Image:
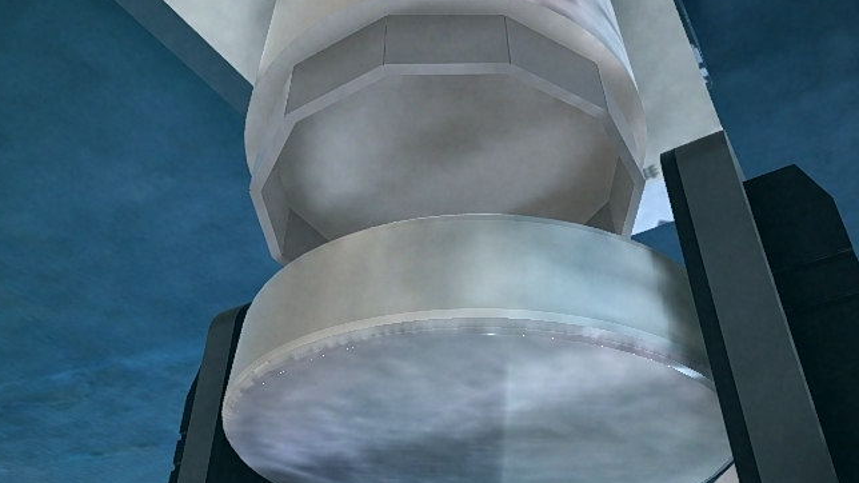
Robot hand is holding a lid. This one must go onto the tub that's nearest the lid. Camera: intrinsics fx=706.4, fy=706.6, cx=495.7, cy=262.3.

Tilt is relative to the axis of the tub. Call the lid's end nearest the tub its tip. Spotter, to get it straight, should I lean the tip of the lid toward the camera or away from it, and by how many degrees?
Away from the camera, 3°
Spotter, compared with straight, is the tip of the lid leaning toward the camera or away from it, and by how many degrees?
Toward the camera, 3°
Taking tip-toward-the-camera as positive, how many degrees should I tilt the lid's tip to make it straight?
-3 degrees
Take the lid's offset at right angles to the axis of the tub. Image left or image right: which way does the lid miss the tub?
Image right
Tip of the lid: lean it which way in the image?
Left
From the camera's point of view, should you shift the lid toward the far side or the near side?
The near side
